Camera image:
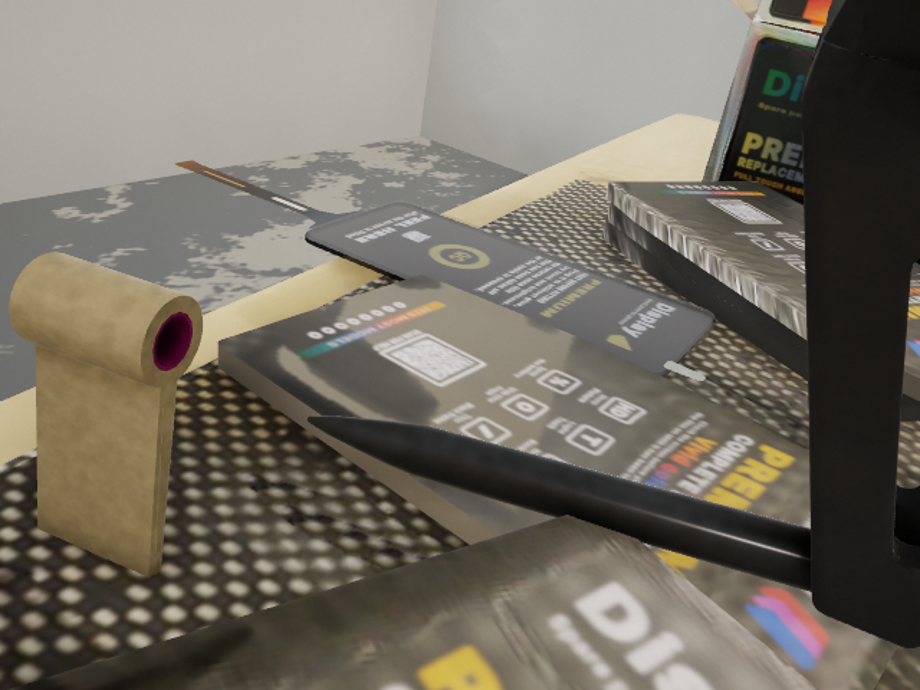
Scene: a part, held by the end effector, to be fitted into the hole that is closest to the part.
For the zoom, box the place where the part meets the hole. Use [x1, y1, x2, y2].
[100, 130, 500, 530]
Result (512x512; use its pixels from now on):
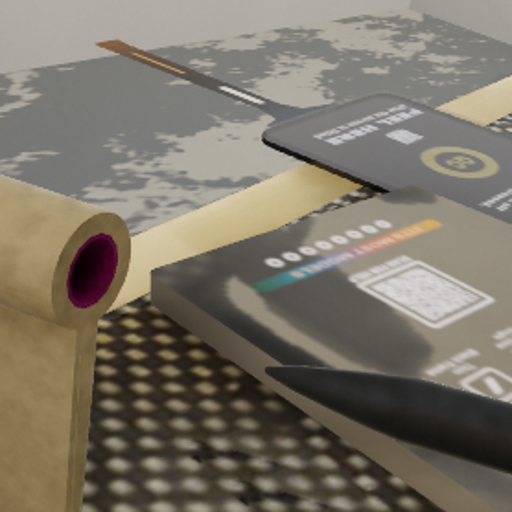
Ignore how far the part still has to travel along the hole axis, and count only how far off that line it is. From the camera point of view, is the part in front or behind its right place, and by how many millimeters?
Behind, 3.7 mm
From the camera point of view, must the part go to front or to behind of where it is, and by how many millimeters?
To front, 3.7 mm
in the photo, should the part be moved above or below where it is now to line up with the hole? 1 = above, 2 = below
1
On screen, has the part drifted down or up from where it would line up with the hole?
Down
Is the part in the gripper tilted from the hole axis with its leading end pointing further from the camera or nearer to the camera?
further
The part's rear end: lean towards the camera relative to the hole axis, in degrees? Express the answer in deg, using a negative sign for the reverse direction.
5
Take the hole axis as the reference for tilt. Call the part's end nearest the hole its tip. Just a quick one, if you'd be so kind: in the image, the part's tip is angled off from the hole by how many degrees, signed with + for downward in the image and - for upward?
+4°
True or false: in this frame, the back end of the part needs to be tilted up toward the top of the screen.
False
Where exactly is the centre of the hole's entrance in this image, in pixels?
(93, 271)
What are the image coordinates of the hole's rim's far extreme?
(110, 277)
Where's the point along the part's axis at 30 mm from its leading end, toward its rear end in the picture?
(461, 424)
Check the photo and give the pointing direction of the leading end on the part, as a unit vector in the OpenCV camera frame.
[-0.92, -0.21, 0.32]
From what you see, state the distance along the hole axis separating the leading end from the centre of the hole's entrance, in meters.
0.0296 m
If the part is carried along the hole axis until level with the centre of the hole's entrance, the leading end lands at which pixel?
(93, 307)
